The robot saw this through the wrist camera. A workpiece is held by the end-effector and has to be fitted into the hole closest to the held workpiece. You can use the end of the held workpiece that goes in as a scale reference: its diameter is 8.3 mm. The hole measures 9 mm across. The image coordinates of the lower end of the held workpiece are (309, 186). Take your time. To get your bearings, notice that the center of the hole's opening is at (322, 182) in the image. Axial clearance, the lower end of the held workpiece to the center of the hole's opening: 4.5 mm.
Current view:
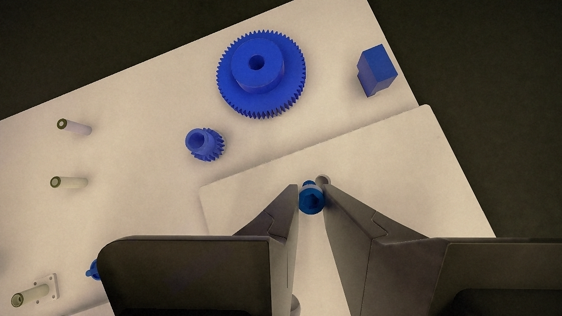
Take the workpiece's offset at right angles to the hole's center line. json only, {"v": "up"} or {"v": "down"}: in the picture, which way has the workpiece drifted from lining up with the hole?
{"v": "down"}

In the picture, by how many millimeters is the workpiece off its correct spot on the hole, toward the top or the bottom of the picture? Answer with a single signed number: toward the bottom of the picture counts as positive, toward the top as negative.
+2.9 mm

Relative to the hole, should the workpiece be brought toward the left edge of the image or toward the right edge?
It should be brought toward the right edge.

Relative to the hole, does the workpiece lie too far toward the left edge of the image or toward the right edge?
It lies too far toward the left edge.

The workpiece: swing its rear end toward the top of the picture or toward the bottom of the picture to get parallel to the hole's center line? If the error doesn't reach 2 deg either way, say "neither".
Up

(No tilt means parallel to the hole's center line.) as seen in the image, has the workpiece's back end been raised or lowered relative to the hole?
it's been lowered.

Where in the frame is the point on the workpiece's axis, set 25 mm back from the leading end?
(311, 199)

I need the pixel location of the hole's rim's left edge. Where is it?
(315, 182)

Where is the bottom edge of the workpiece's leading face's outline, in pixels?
(309, 193)

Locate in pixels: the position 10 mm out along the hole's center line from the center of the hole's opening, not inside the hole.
(324, 181)

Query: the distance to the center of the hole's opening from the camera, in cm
13.5 cm

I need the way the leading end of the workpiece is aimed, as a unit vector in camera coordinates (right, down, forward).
[0.09, -0.11, 0.99]

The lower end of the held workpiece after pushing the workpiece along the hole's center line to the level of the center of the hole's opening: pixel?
(309, 187)
